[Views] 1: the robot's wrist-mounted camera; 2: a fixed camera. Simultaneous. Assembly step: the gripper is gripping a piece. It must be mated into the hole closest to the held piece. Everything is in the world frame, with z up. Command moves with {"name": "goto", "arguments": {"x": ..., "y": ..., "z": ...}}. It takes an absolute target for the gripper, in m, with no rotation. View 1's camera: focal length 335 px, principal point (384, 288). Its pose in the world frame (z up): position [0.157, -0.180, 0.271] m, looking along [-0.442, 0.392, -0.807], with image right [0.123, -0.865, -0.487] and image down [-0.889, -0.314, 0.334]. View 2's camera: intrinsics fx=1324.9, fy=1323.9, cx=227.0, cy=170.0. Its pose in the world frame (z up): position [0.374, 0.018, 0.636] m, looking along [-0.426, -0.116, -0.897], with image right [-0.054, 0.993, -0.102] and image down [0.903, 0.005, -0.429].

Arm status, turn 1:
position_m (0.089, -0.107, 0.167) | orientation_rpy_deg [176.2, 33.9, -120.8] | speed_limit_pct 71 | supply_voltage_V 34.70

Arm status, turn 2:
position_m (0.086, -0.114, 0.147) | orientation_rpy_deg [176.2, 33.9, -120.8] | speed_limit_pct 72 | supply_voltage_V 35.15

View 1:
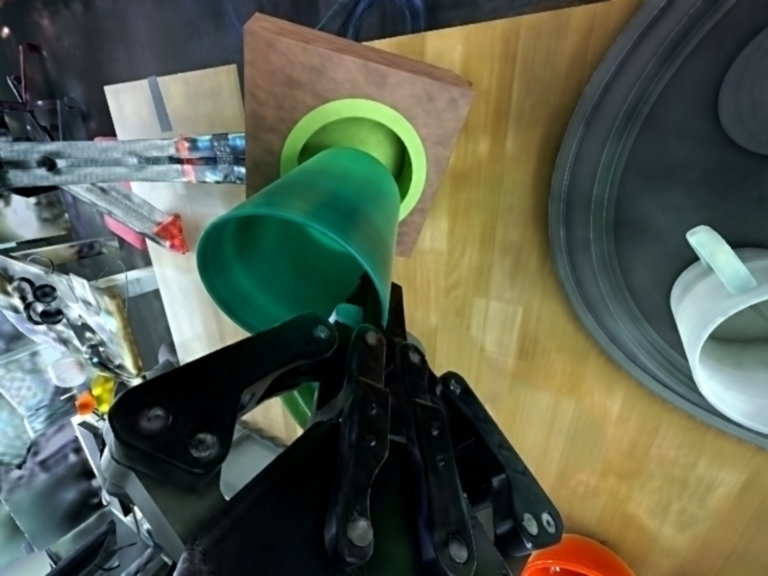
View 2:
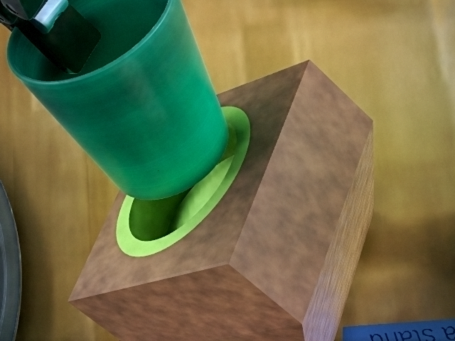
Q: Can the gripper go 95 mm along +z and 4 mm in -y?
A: {"name": "goto", "arguments": {"x": 0.086, "y": -0.118, "z": 0.242}}
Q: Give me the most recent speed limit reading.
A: 72%
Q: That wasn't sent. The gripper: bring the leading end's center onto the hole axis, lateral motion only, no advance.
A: {"name": "goto", "arguments": {"x": 0.091, "y": -0.117, "z": 0.147}}
